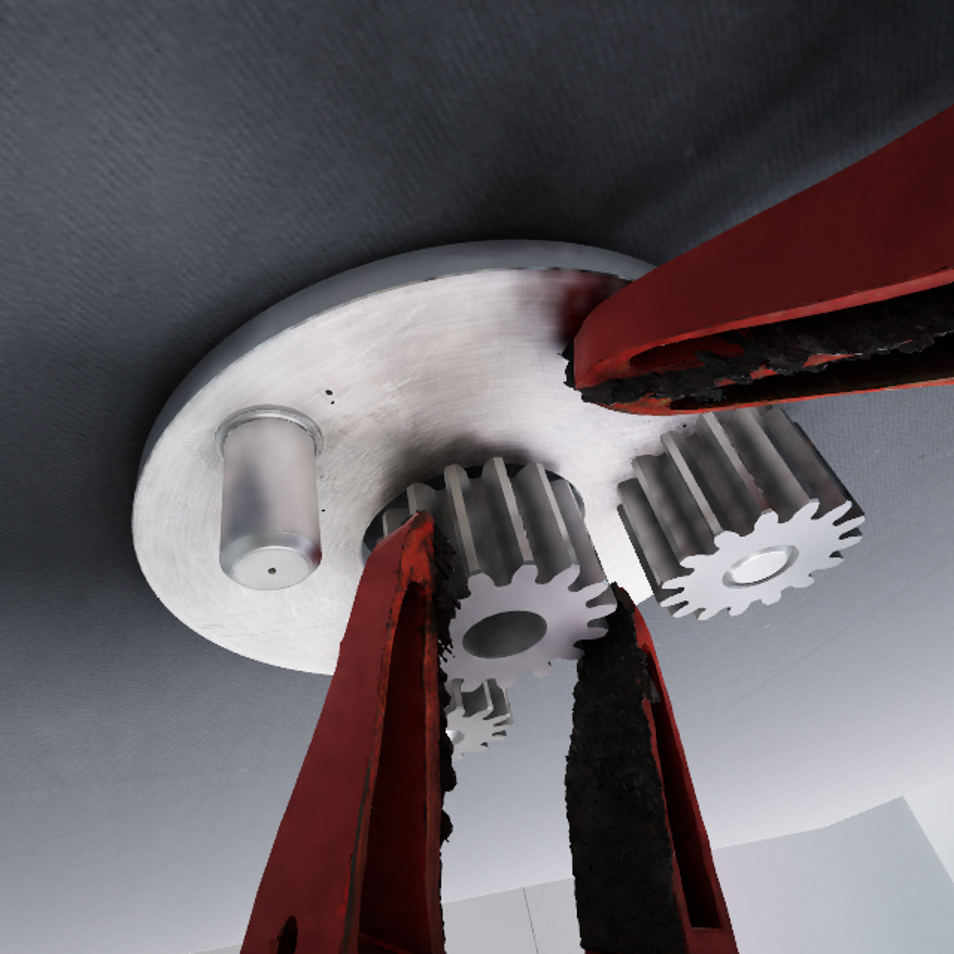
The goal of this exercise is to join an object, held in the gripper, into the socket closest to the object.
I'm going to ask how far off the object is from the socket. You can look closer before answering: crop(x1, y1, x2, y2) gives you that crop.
crop(310, 280, 750, 720)
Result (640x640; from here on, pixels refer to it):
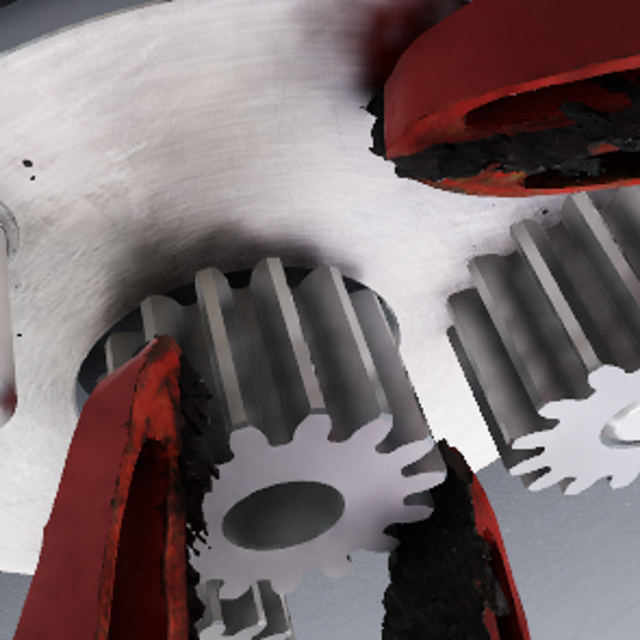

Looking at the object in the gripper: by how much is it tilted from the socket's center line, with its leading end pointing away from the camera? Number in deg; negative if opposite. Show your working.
Leading end at [245, 364]
20 mm back along its center line: [275, 481]
If it were straight, that would be at [278, 487]
The difference has a component of 6.2 px towards the camera
At about 3.52 px/mm, that's 6.2 / 3.52 = 1.8 mm
Its tail end leans asin(1.8 / 20) = 5° that way, so its leading end points away from the camera
Answer: 5

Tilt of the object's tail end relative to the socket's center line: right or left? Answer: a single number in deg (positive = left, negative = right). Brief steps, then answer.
Leading end at [245, 364]
20 mm back along its center line: [275, 481]
If it were straight, that would be at [278, 487]
The difference has a component of 1.8 px left
At about 7.72 px/mm, that's 1.8 / 7.72 = 0.2 mm
Its tail end leans asin(0.2 / 20) = 1° that way, so its leading end points right
Answer: 1

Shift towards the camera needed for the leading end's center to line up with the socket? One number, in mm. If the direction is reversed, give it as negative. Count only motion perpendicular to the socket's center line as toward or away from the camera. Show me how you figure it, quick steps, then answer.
Leading end at [245, 364], socket at [240, 378]
Gap along the axis ≈ 4.4 mm
Pushed straight in, it lands at [239, 340]
Its miss has a component of 37.6 px towards the camera
Scale that way ≈ 3.75 px/mm
Offset = 37.6 / 3.75 = 10.0 mm
Answer: -10.0
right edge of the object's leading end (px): [389, 328]
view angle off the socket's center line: 57°
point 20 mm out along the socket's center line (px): [269, 493]
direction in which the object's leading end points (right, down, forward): [-0.19, -0.70, 0.69]
